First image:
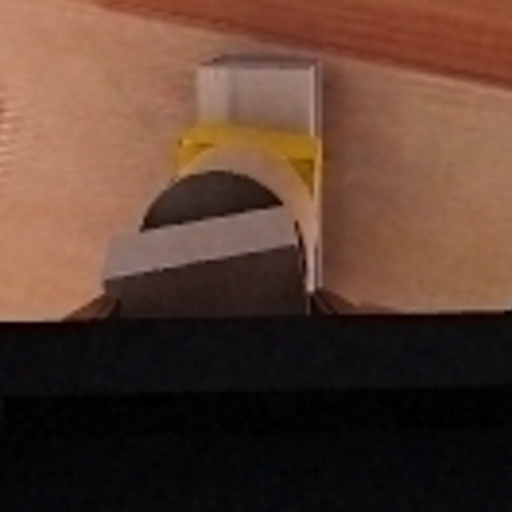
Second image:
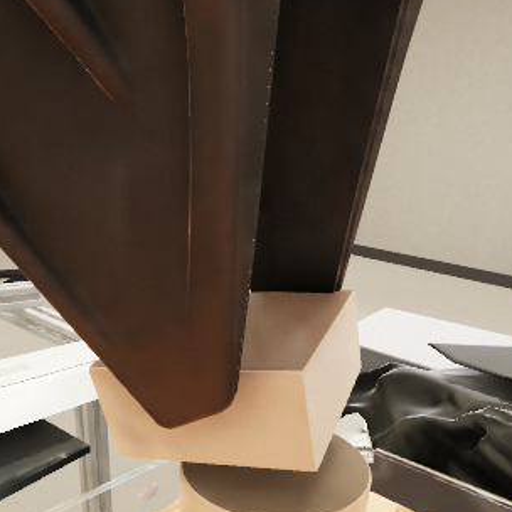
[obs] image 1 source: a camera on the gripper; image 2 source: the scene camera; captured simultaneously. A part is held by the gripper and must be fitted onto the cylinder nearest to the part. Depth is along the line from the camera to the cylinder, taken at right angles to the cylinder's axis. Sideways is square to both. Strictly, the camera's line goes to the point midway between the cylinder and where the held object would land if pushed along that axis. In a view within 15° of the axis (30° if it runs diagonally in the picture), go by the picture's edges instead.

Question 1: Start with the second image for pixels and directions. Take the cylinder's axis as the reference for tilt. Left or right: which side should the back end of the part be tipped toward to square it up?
Right
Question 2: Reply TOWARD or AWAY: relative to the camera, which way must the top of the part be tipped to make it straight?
AWAY
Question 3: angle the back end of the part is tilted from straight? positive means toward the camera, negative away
+4°
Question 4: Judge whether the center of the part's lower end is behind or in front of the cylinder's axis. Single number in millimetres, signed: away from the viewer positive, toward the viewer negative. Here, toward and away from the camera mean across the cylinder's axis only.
1.8
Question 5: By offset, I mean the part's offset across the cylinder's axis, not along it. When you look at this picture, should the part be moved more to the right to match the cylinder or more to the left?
right
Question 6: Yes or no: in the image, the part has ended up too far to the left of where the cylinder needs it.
Yes
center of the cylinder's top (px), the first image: (219, 264)
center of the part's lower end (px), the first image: (214, 311)
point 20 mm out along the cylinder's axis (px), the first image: (199, 301)
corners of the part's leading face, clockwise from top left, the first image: (108, 236), (290, 203), (321, 387), (137, 422)
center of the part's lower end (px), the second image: (252, 409)
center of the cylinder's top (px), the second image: (277, 461)
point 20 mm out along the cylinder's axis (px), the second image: (289, 342)
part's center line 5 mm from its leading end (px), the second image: (247, 380)
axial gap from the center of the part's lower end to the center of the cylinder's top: 8.0 mm
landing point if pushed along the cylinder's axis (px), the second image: (249, 453)
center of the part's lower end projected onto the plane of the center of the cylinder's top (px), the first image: (221, 296)
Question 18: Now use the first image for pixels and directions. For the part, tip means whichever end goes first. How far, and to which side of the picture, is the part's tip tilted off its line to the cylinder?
13° to the left
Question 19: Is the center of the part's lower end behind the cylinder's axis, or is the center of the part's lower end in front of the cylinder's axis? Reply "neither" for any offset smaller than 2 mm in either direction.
behind
